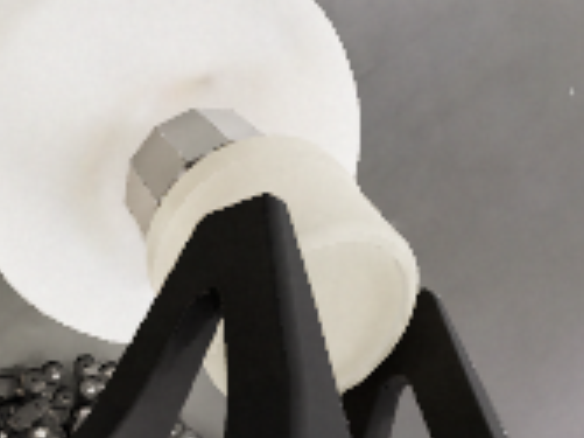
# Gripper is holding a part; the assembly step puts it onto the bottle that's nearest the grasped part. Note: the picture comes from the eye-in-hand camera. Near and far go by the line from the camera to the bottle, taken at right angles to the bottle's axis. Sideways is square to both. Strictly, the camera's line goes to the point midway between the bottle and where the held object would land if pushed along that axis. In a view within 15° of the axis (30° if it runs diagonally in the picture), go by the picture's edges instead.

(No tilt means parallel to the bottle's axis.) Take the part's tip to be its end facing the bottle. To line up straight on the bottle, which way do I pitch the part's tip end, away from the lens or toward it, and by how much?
Away from the lens, 8°

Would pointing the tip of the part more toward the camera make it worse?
Yes

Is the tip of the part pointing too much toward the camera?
Yes
